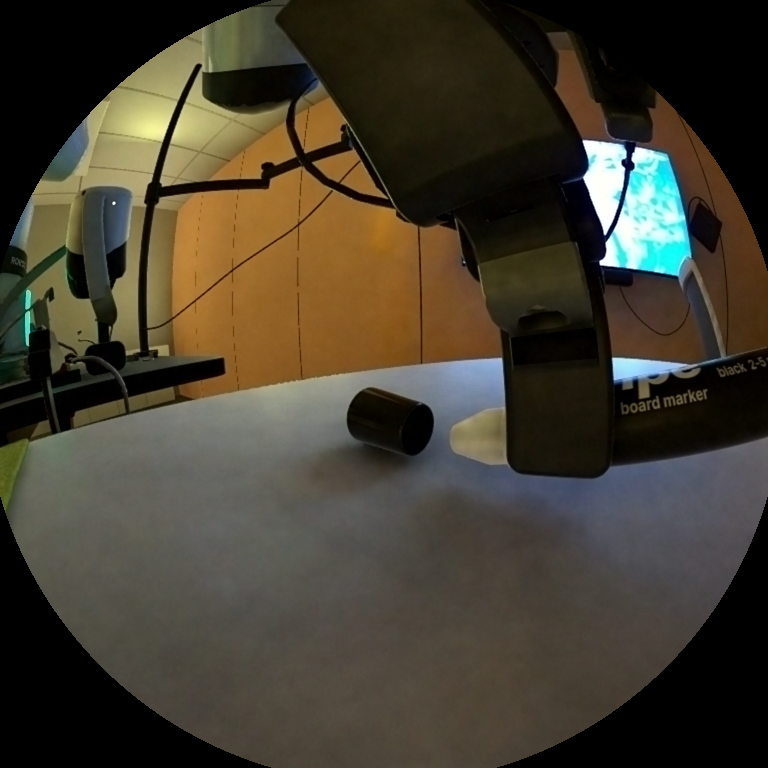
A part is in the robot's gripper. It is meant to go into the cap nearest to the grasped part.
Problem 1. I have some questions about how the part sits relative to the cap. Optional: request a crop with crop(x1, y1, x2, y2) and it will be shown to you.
crop(360, 350, 540, 530)
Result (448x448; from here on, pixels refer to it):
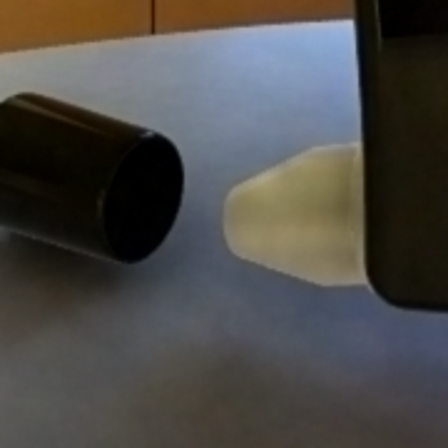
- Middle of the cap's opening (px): (145, 200)
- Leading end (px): (241, 221)
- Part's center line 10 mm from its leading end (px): (323, 216)
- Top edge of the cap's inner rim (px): (163, 141)
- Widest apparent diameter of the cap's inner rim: 122 px
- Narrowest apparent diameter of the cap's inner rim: 69 px
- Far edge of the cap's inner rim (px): (176, 209)
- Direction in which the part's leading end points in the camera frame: [-0.70, 0.16, 0.69]
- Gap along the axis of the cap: 12 mm
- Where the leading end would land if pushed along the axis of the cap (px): (154, 195)
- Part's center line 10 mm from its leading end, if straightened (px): (321, 243)
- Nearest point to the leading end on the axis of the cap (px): (232, 226)
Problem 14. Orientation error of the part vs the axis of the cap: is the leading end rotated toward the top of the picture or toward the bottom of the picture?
Down
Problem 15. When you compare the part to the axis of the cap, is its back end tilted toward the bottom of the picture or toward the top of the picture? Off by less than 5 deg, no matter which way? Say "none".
Up
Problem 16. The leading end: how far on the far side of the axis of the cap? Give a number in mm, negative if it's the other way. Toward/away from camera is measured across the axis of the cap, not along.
2
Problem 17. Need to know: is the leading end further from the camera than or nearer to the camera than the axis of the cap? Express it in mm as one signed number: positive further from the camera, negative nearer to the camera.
2
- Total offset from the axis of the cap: 2 mm
